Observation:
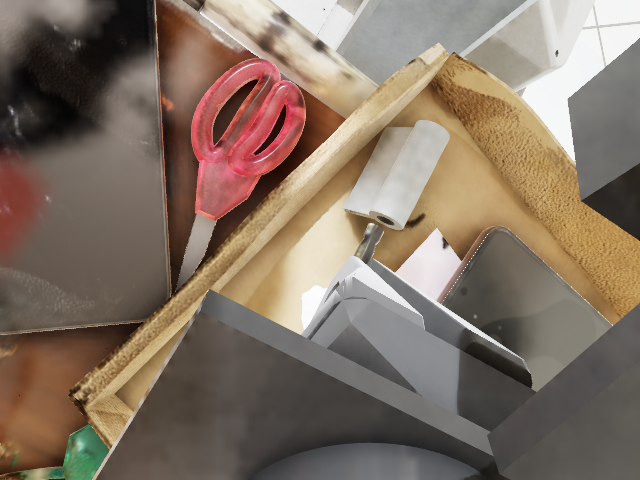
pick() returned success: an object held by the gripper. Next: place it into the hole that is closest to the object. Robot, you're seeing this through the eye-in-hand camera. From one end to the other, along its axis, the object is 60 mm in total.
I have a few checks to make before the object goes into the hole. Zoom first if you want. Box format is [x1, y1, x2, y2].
[330, 170, 430, 270]
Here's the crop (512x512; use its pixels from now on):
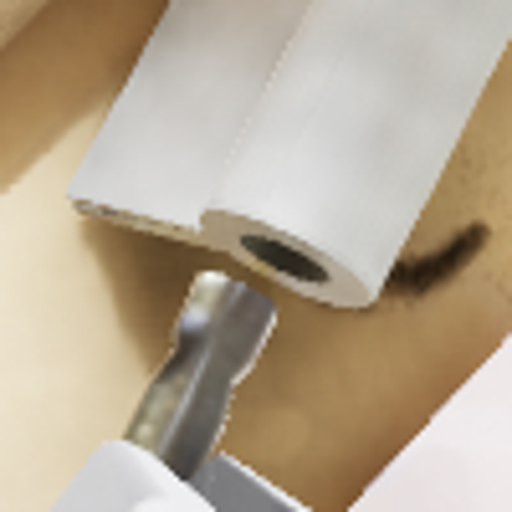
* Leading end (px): (242, 286)
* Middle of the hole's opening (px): (284, 259)
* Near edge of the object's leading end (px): (247, 276)
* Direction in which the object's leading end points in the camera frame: [0.46, -0.87, 0.18]
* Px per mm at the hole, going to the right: 13.3
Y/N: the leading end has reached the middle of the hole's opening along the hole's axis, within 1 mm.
No
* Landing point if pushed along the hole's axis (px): (265, 242)
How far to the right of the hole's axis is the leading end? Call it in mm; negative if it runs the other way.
-1.9
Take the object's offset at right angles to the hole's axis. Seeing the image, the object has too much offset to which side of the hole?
The left
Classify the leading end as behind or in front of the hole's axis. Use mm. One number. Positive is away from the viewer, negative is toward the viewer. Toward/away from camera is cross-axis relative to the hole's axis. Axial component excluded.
-2.0
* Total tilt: 1 degree
